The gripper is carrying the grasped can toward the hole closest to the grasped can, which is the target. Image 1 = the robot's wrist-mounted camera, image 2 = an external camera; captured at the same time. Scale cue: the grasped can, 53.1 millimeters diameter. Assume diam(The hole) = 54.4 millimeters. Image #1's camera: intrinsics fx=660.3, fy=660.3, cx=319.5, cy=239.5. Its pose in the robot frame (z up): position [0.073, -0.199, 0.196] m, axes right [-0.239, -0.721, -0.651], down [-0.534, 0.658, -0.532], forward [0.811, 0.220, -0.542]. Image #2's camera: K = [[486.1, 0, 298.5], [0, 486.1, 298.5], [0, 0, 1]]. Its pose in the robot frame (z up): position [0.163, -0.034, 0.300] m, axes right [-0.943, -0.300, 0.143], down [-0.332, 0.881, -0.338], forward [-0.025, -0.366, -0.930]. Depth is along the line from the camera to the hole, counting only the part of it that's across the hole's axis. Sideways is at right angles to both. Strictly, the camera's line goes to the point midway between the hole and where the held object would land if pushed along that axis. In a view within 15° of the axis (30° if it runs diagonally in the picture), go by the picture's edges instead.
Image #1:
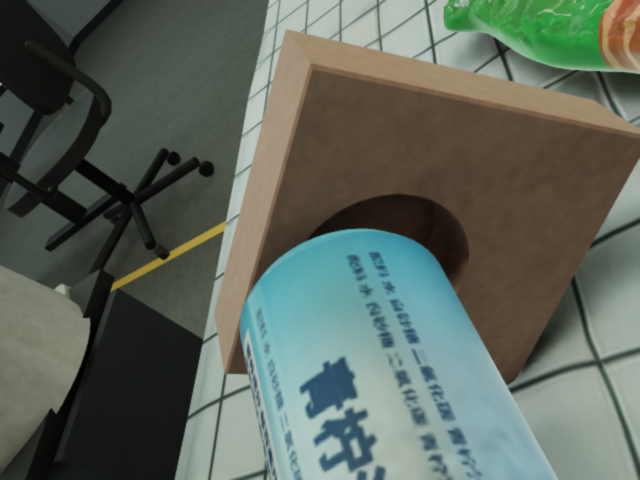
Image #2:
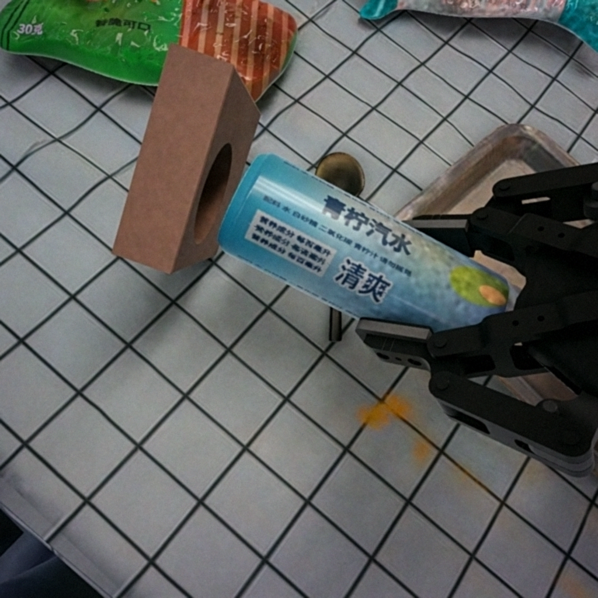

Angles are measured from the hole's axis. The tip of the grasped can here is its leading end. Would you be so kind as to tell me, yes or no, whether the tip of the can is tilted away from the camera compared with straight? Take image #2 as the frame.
No
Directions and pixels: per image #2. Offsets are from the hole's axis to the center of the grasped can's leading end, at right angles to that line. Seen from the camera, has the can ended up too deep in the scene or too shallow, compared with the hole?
Too shallow
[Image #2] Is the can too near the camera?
Yes
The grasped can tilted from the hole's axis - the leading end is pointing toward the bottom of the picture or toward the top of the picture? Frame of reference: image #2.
up
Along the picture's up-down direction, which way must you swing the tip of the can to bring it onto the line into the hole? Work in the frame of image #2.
Downward
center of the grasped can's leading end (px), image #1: (339, 297)
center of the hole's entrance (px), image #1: (380, 277)
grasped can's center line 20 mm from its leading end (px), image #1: (361, 358)
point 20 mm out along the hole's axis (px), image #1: (404, 321)
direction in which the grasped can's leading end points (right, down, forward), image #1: [-0.24, -0.65, 0.72]
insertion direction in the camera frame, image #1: [-0.24, -0.53, 0.81]
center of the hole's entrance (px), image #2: (213, 194)
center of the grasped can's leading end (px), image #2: (238, 198)
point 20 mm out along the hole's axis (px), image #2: (249, 207)
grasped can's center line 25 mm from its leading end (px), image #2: (284, 222)
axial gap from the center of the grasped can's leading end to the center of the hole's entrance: 16 mm
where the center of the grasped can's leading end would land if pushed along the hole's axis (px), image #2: (207, 187)
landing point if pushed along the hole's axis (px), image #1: (324, 262)
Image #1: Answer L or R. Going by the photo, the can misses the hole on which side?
L
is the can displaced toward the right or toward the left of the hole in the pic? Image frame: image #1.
toward the left
